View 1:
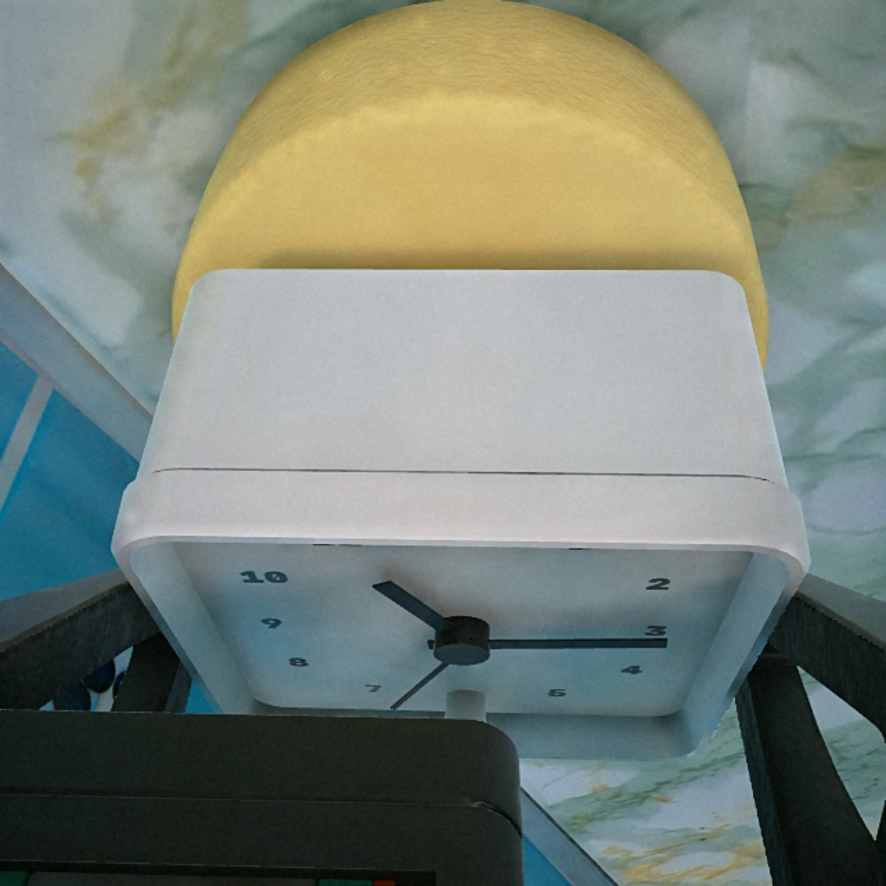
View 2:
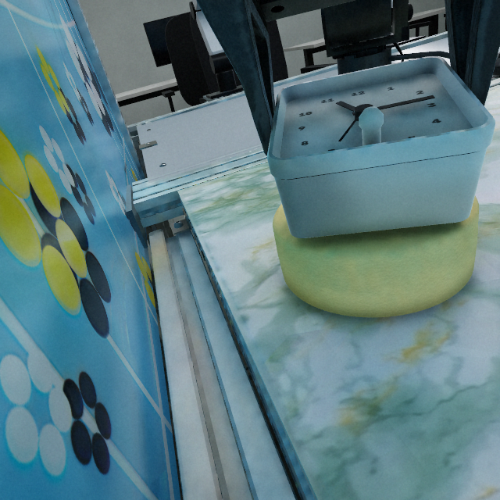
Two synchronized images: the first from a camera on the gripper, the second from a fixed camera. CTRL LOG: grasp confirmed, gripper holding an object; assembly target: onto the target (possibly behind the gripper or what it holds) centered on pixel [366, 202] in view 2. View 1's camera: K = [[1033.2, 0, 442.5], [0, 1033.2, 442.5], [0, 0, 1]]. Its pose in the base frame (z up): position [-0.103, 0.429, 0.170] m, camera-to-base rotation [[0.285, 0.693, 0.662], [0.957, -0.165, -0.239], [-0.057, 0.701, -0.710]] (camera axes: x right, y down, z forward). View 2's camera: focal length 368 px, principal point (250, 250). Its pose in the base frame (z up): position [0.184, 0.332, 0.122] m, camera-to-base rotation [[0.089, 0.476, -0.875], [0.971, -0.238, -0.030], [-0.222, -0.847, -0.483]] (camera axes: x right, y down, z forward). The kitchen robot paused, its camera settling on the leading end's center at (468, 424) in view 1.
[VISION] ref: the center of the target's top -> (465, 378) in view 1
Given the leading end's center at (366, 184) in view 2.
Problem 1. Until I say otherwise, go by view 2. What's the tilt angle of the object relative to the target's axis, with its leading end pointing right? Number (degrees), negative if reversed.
-1

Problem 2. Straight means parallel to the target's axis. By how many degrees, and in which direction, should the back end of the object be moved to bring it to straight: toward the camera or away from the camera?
12°, away from the camera

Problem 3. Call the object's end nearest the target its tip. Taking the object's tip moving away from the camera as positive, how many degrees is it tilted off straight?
12°

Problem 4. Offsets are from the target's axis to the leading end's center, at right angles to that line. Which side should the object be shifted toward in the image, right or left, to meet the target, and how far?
Left, 0.9 mm

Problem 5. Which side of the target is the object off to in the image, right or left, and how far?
Right, 0.9 mm
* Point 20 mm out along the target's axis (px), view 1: (460, 462)
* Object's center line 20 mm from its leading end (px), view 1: (465, 531)
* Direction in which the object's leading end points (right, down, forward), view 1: [0.04, -0.83, 0.55]
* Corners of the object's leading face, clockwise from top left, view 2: (294, 158), (430, 136), (474, 222), (289, 241)
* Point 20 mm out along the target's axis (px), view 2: (363, 166)
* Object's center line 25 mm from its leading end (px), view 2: (364, 139)
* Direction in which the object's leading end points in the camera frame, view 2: [0.24, 0.72, 0.65]
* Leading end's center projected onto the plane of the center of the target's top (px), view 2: (368, 202)
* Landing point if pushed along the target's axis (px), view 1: (470, 382)
